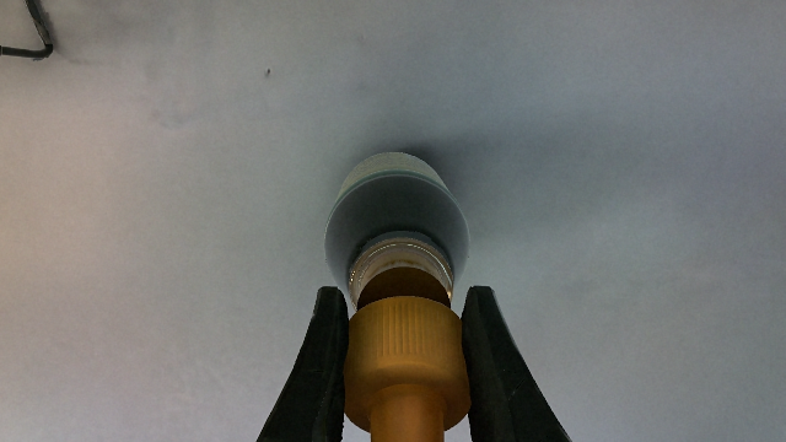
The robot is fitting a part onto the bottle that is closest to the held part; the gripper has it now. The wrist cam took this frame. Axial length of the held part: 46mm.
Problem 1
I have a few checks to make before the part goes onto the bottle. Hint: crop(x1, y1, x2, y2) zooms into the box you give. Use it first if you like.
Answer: crop(290, 172, 560, 442)
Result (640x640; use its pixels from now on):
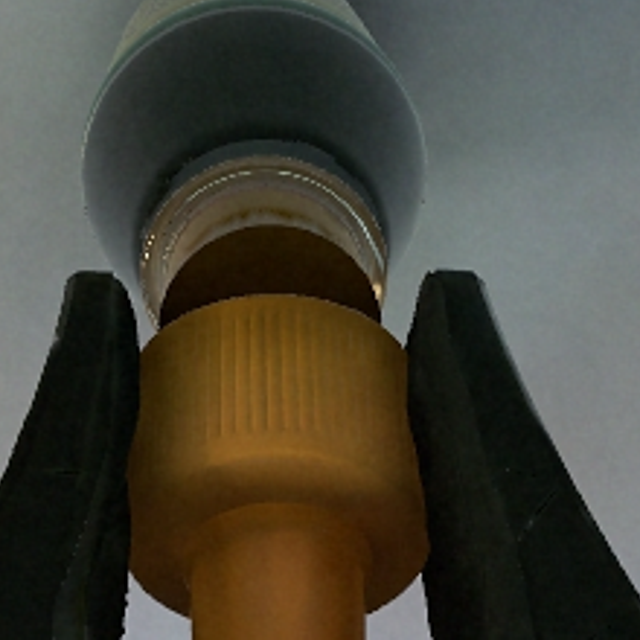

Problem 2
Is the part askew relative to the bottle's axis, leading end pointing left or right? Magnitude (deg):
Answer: 3 degrees right

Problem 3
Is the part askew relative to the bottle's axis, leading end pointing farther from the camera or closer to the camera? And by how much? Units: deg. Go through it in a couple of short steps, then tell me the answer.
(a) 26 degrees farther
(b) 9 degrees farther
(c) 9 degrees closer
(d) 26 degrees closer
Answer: If it were straight, the part would be seen about 24° from end-on
It's seen about 50° from end-on
Its tail end leans 50 - 24 = 26° farther from the camera, so its leading end points closer to the camera
=> d

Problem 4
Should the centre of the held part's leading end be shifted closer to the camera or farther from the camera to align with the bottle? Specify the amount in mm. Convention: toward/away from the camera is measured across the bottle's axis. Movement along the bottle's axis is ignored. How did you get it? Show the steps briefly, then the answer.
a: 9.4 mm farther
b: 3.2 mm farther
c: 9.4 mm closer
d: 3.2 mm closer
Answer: Leading end at (271, 393), bottle at (270, 332)
Gap along the axis ≈ 9.2 mm
Pushed straight on, it lands at (268, 359)
Its miss has a component of 26.6 px farther from the camera
Scale that way ≈ 8.34 px/mm
Offset = 26.6 / 8.34 = 3.2 mm
=> d
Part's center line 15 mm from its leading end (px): (275, 513)
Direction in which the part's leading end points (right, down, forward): [-0.01, -0.62, 0.78]
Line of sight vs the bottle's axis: 22 degrees
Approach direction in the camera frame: [-0.02, -0.22, 0.98]
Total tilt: 26 degrees
